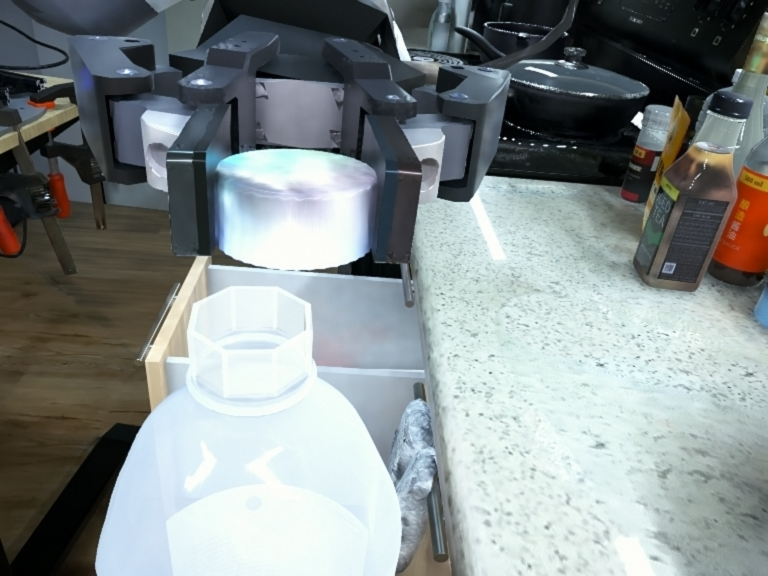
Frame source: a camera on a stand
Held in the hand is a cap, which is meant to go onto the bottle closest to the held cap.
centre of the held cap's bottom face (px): (295, 237)
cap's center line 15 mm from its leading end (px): (296, 169)
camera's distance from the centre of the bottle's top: 13.9 cm
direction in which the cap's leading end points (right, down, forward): [-0.08, 0.89, 0.45]
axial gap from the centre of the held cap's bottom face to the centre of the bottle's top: 0.0186 m
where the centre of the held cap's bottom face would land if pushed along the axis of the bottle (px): (293, 309)
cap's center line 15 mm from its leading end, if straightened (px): (297, 170)

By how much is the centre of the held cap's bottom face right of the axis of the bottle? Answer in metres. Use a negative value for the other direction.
0.0094

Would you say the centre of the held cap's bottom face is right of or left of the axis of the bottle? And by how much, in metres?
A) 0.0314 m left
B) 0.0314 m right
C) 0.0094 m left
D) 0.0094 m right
D

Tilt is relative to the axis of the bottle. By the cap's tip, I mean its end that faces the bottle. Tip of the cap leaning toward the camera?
Yes

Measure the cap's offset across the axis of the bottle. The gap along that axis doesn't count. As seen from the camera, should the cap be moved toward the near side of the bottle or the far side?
near

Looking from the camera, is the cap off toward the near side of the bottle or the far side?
Far side

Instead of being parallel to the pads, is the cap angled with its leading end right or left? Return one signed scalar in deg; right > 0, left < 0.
1
